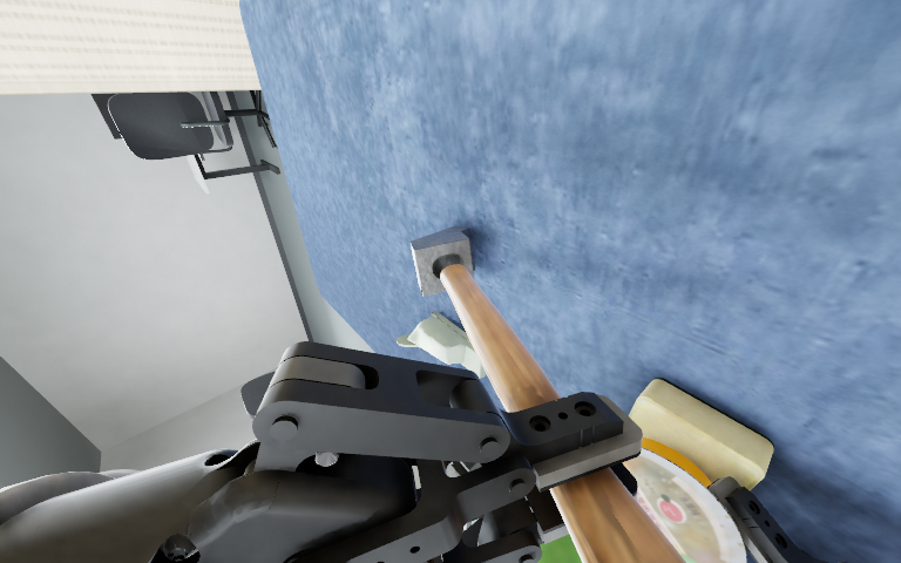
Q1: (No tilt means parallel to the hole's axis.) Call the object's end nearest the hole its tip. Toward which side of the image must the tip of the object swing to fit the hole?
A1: Left

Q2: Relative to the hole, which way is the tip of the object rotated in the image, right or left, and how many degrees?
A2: Right, 2 degrees

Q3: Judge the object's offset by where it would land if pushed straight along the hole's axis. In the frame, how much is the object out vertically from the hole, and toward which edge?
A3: 2 mm, toward the bottom edge
